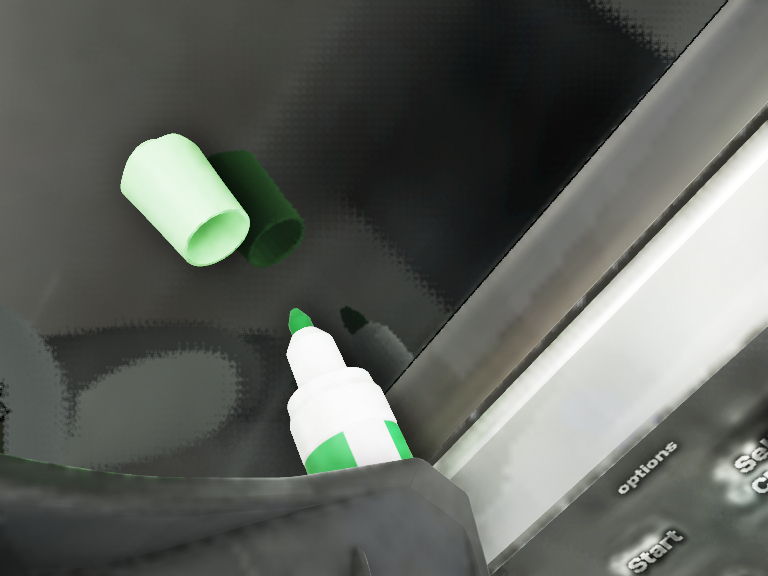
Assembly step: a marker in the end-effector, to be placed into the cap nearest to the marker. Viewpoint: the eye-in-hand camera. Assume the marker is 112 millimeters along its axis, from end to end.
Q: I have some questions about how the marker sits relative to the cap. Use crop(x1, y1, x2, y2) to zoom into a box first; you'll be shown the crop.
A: crop(140, 190, 480, 530)
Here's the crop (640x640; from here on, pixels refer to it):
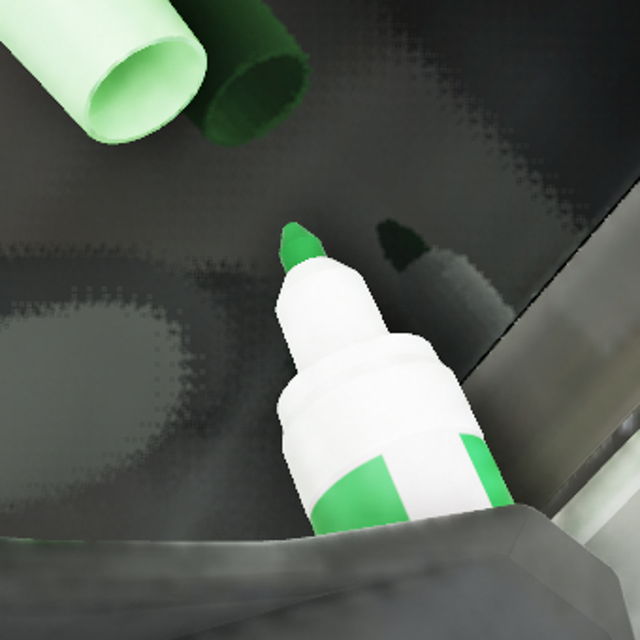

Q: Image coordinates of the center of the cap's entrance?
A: (146, 91)

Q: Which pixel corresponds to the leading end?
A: (290, 226)

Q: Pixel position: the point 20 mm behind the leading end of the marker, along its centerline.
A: (359, 389)

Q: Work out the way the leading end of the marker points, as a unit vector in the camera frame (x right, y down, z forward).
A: [-0.40, -0.75, 0.52]

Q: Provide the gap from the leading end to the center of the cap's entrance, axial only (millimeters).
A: 23.8

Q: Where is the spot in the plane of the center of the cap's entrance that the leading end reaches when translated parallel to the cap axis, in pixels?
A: (163, 76)

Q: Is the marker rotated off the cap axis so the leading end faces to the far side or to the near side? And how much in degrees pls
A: 8° to the far side

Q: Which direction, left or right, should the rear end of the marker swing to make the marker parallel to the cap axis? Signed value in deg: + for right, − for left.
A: 14

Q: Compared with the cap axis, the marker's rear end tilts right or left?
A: Left
